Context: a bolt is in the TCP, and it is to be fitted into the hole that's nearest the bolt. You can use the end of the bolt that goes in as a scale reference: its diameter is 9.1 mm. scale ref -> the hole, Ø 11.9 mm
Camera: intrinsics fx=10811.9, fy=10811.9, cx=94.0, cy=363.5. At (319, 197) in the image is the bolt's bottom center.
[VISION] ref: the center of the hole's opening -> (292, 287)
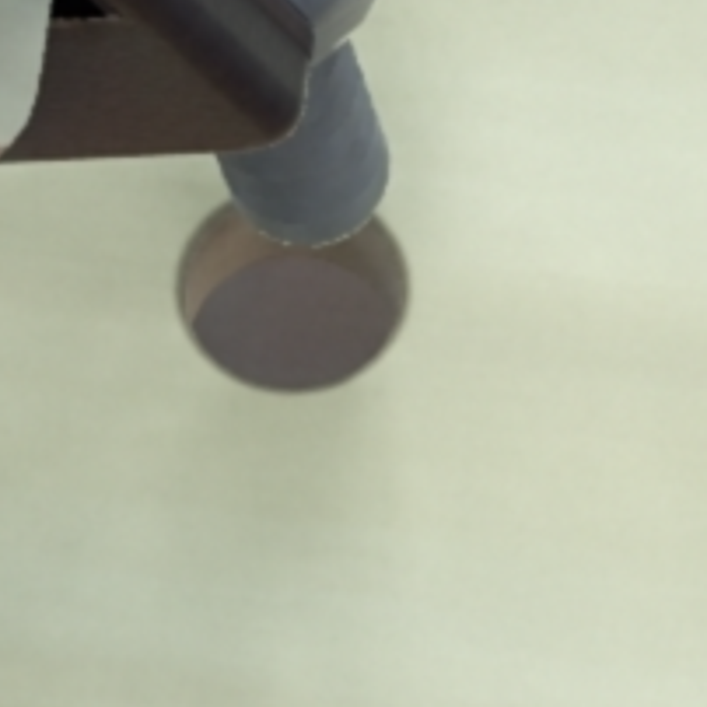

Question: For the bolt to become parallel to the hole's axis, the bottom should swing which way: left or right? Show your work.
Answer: Bottom at (319, 197)
10 mm back along its center line: (296, 134)
If it were straight, that would be at (319, 115)
The difference has a component of 23.5 px left
At about 18.22 px/mm, that's 23.5 / 18.22 = 1.3 mm
Its top leans asin(1.3 / 10) = 7° that way, so its bottom points right
So: Left

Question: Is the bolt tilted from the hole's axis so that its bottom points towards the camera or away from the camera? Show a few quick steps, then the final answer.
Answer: If it were straight, the bolt would be seen about 27° from end-on
It's seen about 21° from end-on
Its top leans 27 - 21 = 6° towards the camera, so its bottom points away from the camera
So: Away

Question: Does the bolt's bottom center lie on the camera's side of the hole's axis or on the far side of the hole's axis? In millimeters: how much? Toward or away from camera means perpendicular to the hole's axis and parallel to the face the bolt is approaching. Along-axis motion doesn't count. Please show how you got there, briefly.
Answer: Bottom at (319, 197), hole at (292, 287)
Gap along the axis ≈ 6.6 mm
Pushed straight in, it lands at (319, 249)
Its miss has a component of 37.5 px away from the camera
Scale that way ≈ 15.92 px/mm
Offset = 37.5 / 15.92 = 2.4 mm
So: 2.4 mm to the far side

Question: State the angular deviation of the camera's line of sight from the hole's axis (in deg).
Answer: 26

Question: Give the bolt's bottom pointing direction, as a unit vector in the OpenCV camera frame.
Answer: [0.15, 0.33, 0.93]

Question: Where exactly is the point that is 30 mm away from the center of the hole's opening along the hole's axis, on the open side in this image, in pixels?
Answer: (291, 39)
